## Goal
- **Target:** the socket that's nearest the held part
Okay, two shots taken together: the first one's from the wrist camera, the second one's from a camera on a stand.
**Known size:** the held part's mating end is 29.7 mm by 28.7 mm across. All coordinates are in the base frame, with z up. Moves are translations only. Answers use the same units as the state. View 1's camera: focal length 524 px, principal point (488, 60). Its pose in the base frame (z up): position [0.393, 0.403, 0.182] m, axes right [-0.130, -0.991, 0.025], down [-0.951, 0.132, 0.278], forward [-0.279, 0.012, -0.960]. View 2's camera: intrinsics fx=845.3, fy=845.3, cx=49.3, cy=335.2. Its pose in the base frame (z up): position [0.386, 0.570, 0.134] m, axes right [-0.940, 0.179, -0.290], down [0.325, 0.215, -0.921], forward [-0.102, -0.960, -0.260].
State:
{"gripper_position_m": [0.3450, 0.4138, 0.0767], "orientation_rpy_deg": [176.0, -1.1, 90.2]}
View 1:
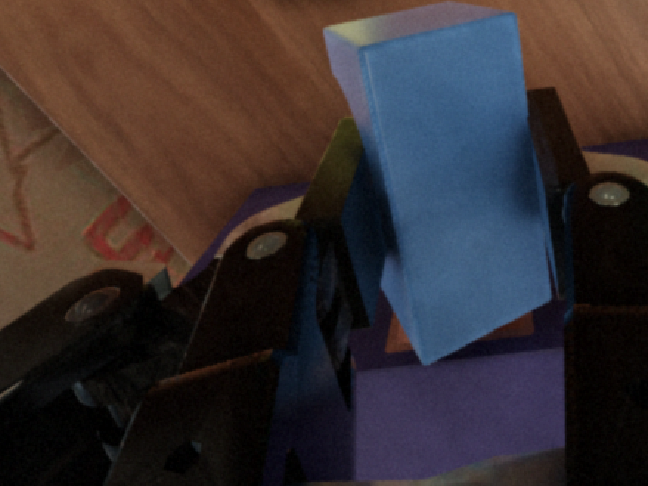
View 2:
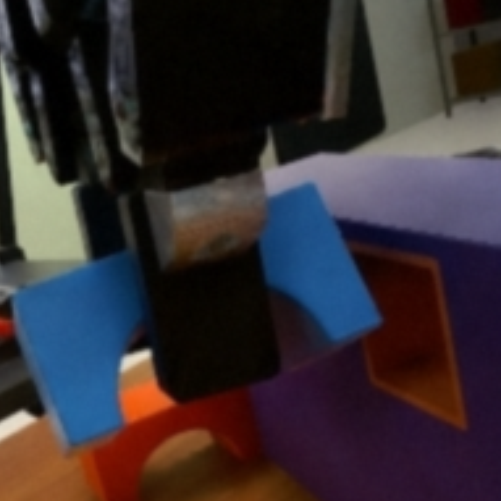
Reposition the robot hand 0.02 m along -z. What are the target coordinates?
[0.3450, 0.4138, 0.0567]
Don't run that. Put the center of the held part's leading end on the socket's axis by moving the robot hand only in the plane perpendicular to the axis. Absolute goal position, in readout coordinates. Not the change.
[0.3450, 0.4157, 0.0608]
